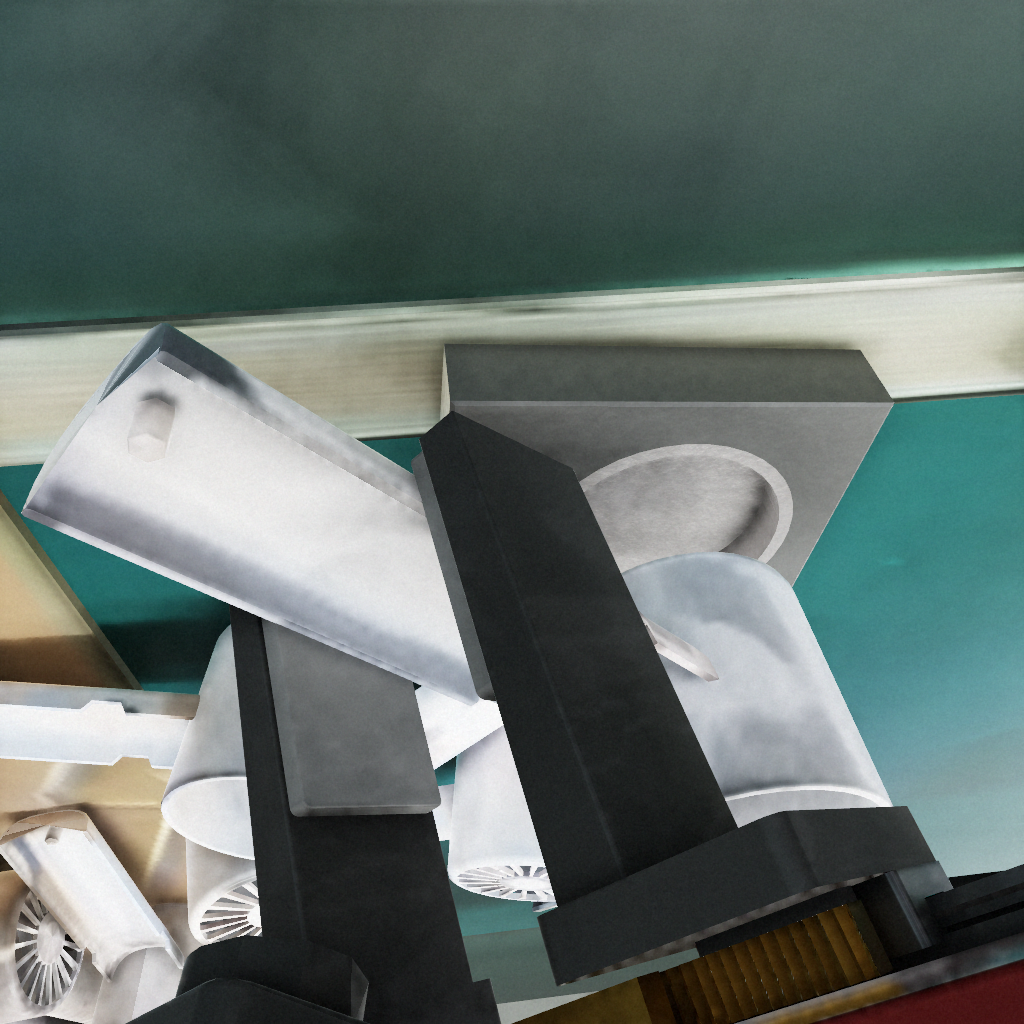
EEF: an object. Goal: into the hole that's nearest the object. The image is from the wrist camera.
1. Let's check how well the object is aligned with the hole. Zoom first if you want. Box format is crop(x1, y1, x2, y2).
crop(300, 380, 830, 910)
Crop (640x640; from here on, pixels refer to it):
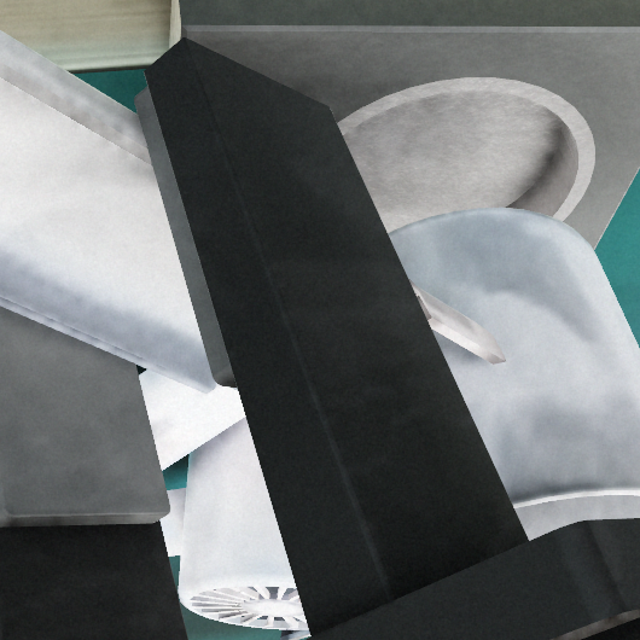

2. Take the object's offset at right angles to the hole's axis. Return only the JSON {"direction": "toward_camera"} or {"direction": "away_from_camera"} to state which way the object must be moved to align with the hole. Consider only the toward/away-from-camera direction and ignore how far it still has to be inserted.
{"direction": "away_from_camera"}

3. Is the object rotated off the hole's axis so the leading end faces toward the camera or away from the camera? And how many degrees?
Away, 1 deg

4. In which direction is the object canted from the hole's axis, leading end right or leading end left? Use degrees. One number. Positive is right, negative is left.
0
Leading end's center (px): (452, 297)
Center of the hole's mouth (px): (438, 193)
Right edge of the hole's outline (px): (578, 152)
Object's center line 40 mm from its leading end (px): (511, 492)
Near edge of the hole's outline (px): (411, 100)
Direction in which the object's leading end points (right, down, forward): [-0.12, -0.72, 0.68]

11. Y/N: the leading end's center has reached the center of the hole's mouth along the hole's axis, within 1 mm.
No
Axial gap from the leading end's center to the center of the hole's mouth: 28.1 mm
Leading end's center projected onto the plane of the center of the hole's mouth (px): (420, 187)
